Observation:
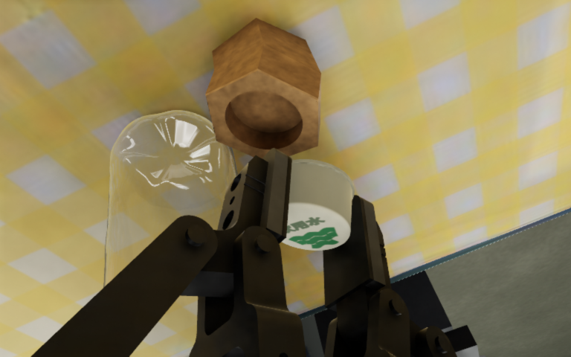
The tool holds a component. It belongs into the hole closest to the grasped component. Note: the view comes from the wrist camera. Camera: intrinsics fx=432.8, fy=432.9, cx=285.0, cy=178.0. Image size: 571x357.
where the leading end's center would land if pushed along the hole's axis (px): (317, 127)

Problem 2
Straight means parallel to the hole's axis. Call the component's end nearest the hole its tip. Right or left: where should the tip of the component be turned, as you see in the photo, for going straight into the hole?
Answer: left

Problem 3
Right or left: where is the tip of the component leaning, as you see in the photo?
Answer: right

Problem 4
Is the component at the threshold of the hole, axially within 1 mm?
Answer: no

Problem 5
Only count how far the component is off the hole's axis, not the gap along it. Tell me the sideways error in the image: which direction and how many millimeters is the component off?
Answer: Right, 22.4 mm
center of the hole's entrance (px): (263, 122)
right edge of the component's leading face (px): (353, 194)

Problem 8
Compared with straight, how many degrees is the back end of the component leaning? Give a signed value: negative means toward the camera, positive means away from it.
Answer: +3.8°

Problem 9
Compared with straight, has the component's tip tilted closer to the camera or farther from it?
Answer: Closer to the camera.
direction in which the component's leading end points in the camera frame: [0.16, -0.80, 0.58]
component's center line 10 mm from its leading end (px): (307, 209)
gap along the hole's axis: 31.1 mm
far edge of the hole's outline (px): (260, 148)
